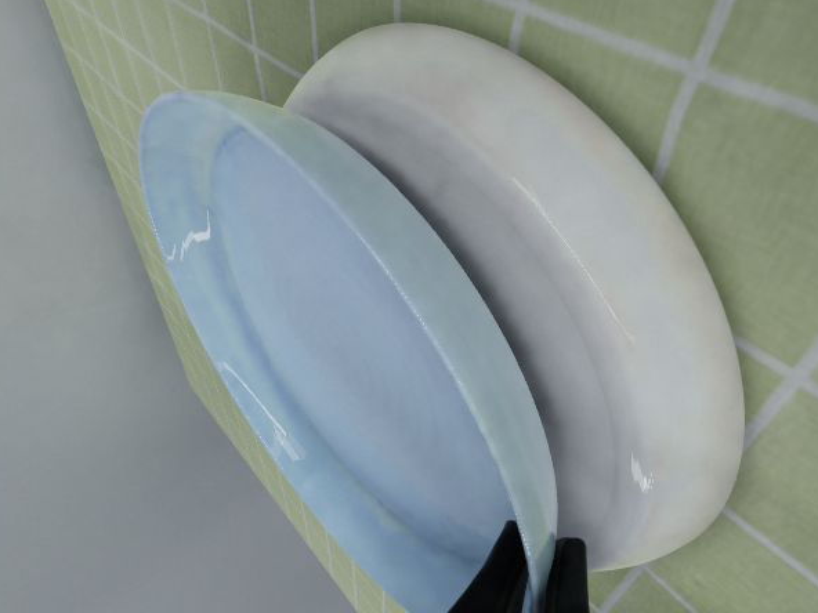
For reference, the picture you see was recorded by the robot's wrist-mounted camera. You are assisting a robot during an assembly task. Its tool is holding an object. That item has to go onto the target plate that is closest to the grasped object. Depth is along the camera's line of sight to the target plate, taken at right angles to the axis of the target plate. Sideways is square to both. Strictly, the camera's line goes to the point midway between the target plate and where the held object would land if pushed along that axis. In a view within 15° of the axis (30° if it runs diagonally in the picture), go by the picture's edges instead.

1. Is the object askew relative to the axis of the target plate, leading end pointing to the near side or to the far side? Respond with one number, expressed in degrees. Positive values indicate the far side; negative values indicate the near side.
+0.4

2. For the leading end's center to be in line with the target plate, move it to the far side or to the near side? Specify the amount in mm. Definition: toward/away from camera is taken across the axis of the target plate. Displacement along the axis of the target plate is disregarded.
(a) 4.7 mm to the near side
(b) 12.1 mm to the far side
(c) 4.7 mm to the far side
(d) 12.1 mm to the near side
d

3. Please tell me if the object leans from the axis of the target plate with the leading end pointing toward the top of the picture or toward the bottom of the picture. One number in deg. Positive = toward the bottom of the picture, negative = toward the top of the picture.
-1.3

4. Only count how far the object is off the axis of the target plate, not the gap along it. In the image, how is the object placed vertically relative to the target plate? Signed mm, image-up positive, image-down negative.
+7.2 mm

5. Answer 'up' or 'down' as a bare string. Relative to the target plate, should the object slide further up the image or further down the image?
down

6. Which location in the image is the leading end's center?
[347, 353]

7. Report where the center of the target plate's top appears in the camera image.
[400, 345]

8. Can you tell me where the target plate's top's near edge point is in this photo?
[557, 252]

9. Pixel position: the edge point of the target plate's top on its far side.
[330, 386]

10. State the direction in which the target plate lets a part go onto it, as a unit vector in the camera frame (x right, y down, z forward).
[0.76, -0.45, 0.46]

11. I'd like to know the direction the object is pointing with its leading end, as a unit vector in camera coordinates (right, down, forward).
[0.75, -0.46, 0.47]

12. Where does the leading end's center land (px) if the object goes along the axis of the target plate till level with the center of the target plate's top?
[375, 335]

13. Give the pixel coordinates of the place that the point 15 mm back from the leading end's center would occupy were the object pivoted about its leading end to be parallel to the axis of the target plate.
[309, 376]

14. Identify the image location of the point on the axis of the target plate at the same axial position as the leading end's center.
[371, 364]
